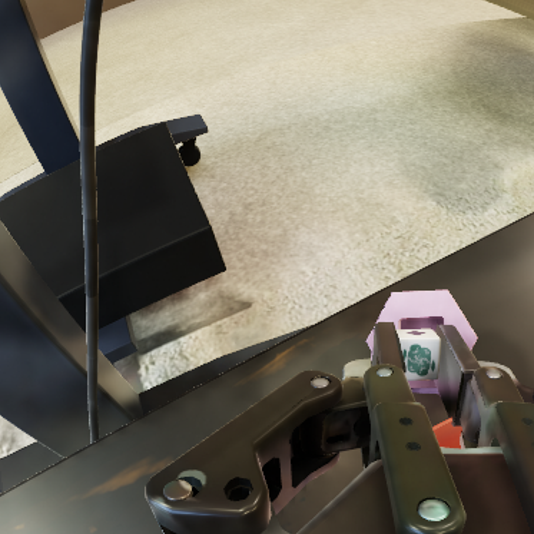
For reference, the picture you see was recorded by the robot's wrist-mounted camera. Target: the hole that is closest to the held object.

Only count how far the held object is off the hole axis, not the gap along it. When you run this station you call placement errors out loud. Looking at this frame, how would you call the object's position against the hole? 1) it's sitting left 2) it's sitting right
1

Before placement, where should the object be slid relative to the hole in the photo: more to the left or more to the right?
It should be slid more to the right.

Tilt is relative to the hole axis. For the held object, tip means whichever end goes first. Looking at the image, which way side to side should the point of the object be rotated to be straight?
Right

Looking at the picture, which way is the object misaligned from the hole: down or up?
Down

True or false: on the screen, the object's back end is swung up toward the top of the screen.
False

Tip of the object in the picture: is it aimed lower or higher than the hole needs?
higher

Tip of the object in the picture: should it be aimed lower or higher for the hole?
lower

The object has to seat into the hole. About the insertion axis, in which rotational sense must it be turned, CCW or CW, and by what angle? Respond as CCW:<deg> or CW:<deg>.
CCW:3.7
